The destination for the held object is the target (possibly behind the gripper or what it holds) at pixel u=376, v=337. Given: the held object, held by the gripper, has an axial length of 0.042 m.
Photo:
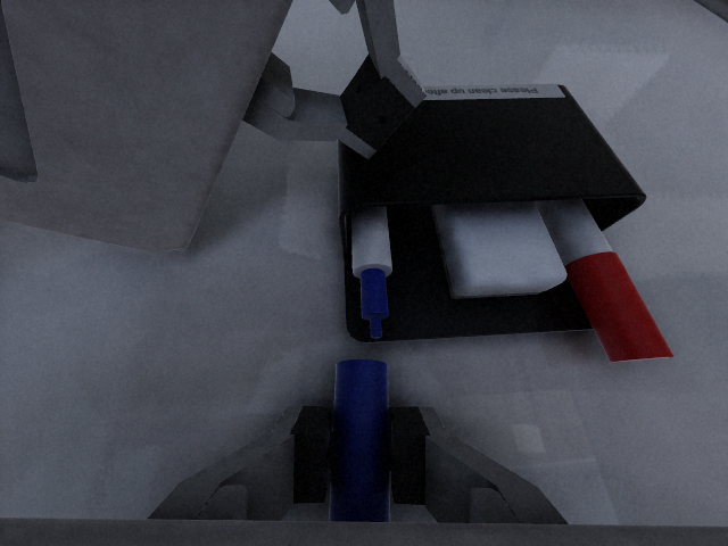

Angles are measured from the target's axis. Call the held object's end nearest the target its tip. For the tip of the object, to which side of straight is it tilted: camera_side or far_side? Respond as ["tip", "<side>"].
["tip", "far_side"]
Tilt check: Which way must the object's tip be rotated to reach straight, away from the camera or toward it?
The tip must be rotated 7° toward the camera.
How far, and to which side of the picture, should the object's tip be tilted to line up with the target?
4° to the left
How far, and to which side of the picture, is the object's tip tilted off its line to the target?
4° to the right
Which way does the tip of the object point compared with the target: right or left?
Right
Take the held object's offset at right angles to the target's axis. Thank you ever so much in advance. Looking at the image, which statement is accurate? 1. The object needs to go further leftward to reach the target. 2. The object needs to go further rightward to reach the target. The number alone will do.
2
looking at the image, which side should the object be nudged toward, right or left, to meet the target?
right
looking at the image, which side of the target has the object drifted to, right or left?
left
